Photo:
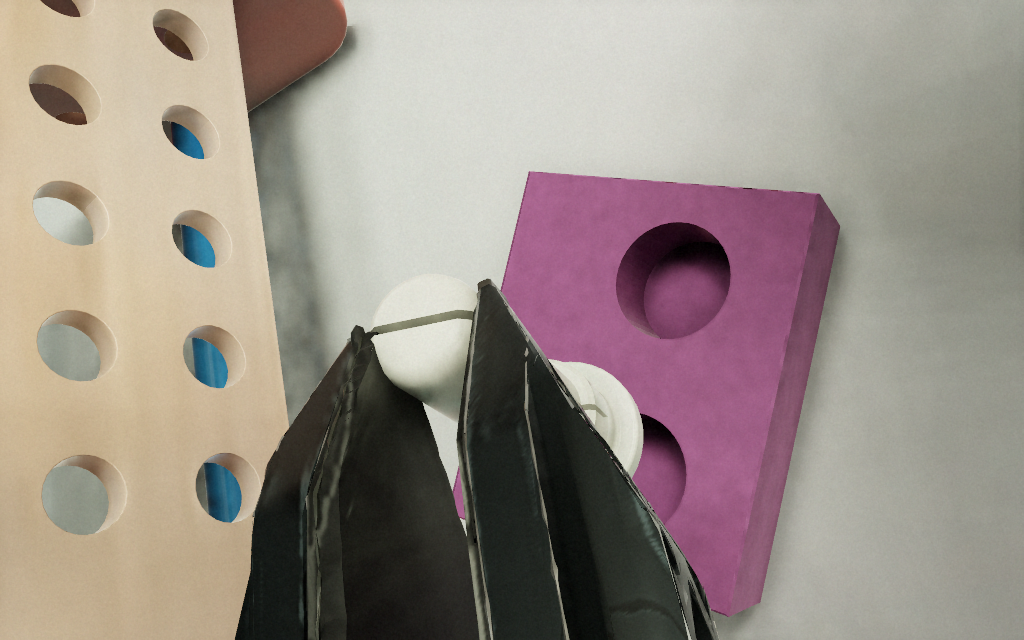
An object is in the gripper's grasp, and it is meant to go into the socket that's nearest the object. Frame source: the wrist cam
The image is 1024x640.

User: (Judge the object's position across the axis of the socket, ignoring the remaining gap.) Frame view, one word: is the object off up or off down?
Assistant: up
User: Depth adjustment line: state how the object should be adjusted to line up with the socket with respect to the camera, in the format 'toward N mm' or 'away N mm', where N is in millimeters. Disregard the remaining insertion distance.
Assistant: away 15.0 mm
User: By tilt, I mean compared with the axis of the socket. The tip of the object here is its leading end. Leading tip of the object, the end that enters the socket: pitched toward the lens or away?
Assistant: Away
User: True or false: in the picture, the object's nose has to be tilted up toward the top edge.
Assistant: True
